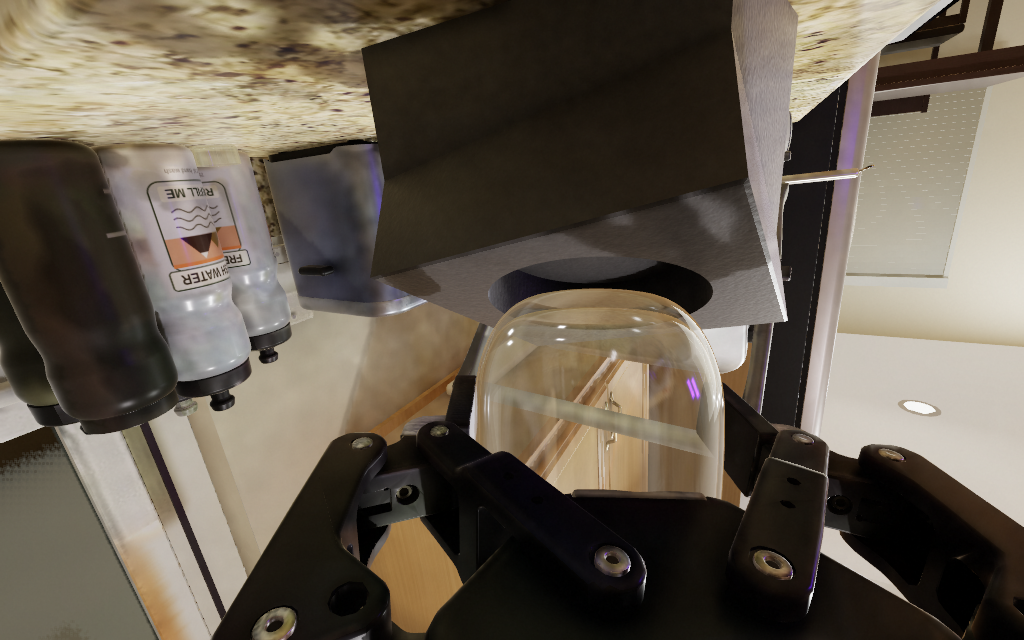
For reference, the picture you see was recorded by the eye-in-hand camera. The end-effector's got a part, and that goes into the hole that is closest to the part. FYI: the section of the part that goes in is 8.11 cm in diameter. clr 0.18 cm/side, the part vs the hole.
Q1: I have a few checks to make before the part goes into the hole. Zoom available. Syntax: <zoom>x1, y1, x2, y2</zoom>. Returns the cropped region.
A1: <zoom>400, 40, 880, 520</zoom>
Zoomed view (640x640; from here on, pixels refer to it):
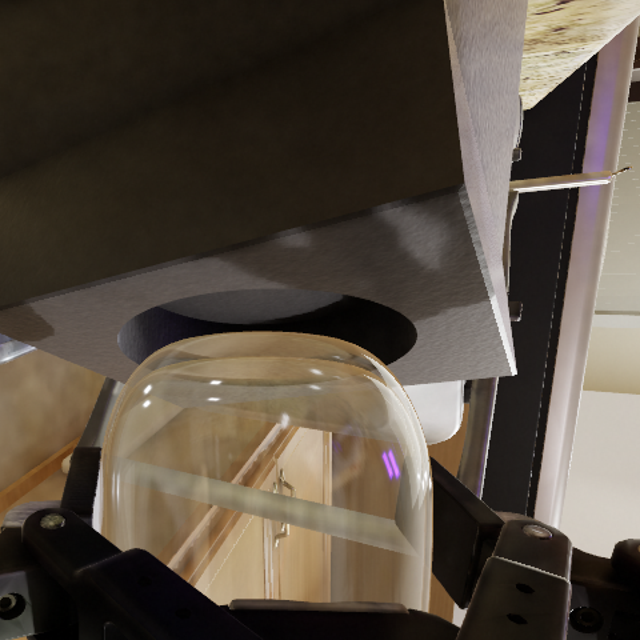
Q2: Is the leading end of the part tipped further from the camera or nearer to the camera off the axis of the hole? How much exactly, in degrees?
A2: Nearer, 8°
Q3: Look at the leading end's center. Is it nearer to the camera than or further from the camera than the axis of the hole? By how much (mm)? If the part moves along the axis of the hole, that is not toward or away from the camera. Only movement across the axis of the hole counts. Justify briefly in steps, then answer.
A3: Leading end at (257, 347), hole at (260, 348)
Gap along the axis ≈ 4.2 mm
Pushed straight in, it lands at (257, 333)
Its miss has a component of 15.6 px nearer to the camera
Scale that way ≈ 1.17 px/mm
Offset = 15.6 / 1.17 = 13.3 mm
Answer: Nearer, 13.3 mm
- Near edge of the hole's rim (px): (260, 288)
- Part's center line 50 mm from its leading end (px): (257, 536)
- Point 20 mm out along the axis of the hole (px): (260, 414)
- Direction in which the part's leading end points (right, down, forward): [0.03, -0.99, 0.14]
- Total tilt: 8°
